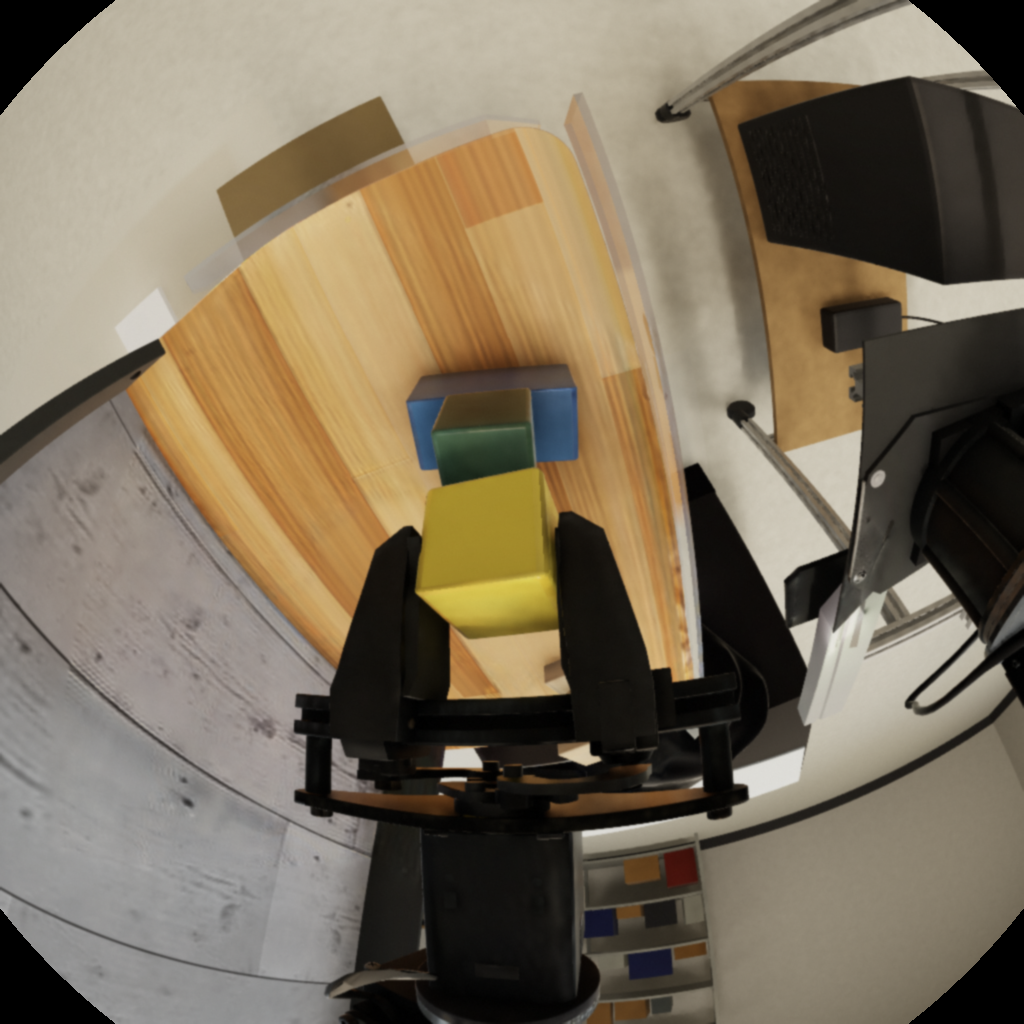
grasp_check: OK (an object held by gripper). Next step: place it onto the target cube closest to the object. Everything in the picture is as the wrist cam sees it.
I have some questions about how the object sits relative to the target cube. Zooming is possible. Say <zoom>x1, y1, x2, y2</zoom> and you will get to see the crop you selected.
<zoom>330, 330, 620, 620</zoom>
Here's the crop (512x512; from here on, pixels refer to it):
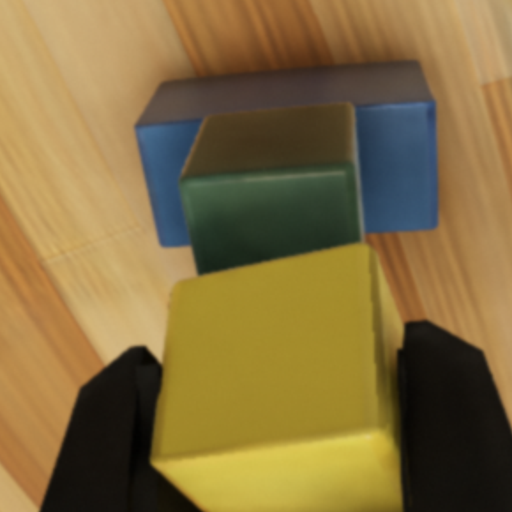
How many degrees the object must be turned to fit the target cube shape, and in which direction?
11° clockwise
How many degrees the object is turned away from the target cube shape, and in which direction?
11° counterclockwise
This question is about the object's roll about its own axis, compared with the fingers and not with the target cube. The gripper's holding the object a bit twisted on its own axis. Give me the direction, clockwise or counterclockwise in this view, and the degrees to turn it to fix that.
Clockwise, 6°
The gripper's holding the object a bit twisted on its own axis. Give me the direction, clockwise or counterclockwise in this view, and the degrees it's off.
Counterclockwise, 6°
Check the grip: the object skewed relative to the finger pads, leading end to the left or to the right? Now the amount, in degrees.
0 degrees
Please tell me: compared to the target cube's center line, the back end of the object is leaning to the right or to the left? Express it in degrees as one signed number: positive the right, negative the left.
4
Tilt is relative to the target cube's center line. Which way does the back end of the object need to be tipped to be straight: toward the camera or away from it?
The back end needs to be tipped toward the camera.
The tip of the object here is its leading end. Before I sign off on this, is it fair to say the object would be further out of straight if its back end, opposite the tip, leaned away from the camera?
Yes
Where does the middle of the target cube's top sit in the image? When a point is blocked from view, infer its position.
(275, 252)
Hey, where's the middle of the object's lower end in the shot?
(300, 320)
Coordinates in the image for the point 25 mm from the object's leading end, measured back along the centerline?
(299, 473)
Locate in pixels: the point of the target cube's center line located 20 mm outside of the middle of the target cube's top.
(266, 322)
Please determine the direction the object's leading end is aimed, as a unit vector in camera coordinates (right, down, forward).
[-0.01, -0.81, 0.59]
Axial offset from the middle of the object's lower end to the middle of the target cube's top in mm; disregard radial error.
19 mm
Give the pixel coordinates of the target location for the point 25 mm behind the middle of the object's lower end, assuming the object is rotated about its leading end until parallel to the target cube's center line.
(292, 438)
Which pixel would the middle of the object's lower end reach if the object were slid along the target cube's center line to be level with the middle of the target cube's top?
(305, 255)
